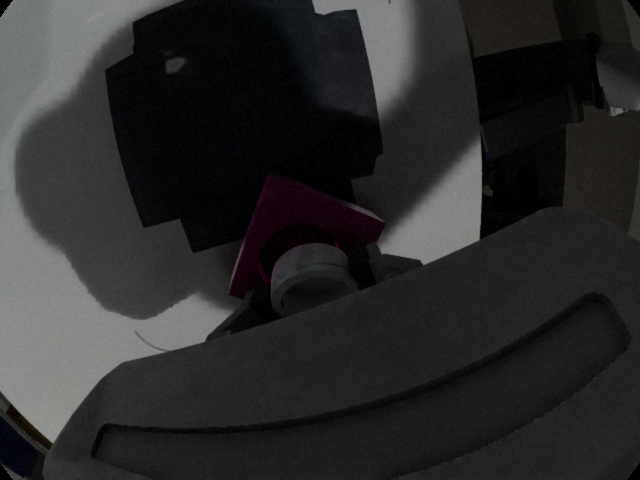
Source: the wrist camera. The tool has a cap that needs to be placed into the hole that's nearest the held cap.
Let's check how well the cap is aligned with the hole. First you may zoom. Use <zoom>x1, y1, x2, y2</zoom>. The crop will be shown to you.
<zoom>200, 160, 390, 350</zoom>
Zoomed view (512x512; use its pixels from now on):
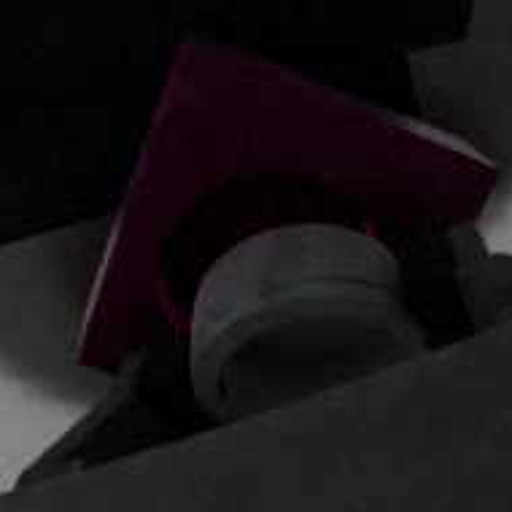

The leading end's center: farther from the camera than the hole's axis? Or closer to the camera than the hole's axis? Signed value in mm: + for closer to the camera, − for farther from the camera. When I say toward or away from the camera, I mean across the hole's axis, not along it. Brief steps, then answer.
Leading end at [300, 296], hole at [271, 279]
Gap along the axis ≈ 7.6 mm
Pushed straight in, it lands at [294, 277]
Its miss has a component of 5.3 px farther from the camera
Scale that way ≈ 4.64 px/mm
Offset = 5.3 / 4.64 = 1.1 mm
Final answer: -1.1

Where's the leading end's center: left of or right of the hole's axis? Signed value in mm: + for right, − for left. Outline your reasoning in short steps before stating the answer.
Leading end at [300, 296], hole at [271, 279]
Gap along the axis ≈ 7.6 mm
Pushed straight in, it lands at [294, 277]
Its miss has a component of 21.9 px right
Scale that way ≈ 5.23 px/mm
Offset = 21.9 / 5.23 = 4.2 mm
Final answer: 4.2

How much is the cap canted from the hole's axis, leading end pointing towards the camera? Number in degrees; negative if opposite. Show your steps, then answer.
Leading end at [300, 296]
10 mm back along its center line: [307, 338]
If it were straight, that would be at [309, 323]
The difference has a component of 15.5 px farther from the camera
At about 4.93 px/mm, that's 15.5 / 4.93 = 3.1 mm
Its back end leans asin(3.1 / 10) = 18° that way, so its leading end points closer to the camera
Final answer: 18

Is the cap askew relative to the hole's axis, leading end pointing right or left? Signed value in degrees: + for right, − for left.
6

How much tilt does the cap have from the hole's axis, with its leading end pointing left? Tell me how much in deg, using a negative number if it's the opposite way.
-6

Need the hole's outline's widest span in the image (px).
222 px

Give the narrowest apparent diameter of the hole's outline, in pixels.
198 px

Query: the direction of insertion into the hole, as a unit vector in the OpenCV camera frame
[-0.19, -0.36, 0.91]
